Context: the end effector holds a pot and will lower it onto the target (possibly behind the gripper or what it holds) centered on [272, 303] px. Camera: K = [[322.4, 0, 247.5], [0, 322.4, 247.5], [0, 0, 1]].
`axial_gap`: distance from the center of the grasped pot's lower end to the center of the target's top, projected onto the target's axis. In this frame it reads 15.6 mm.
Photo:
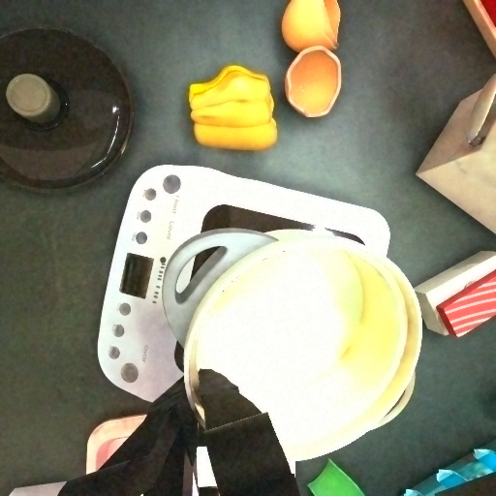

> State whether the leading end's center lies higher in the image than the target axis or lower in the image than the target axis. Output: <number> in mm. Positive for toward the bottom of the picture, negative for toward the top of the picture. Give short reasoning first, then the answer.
Leading end at (276, 307), target at (272, 303)
Gap along the axis ≈ 15.6 mm
Pushed straight on, it lands at (271, 302)
Its miss has a component of 1.4 px toward the top of the picture
Scale that way ≈ 1.5 px/mm
Offset = 1.4 / 1.5 = 0.9 mm
So: -0.9

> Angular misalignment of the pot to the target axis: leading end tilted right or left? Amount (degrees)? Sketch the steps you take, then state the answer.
Leading end at (276, 307)
50 mm back along its center line: (306, 353)
If it were straight, that would be at (297, 329)
The difference has a component of 10.3 px right
At about 2.1 px/mm, that's 10.3 / 2.1 = 4.9 mm
Its tail end leans asin(4.9 / 50) = 6° that way, so its leading end points left
So: left, 6°

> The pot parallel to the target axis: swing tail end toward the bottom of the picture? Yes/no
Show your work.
Leading end at (276, 307)
50 mm back along its center line: (306, 353)
If it were straight, that would be at (297, 329)
The difference has a component of 25.8 px toward the bottom of the picture
At about 2.14 px/mm, that's 25.8 / 2.14 = 12.1 mm
Its tail end leans asin(12.1 / 50) = 14° that way, so its leading end points toward the top of the picture
So: no
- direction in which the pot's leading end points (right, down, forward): [-0.21, -0.26, 0.94]
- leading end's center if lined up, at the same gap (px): (277, 308)
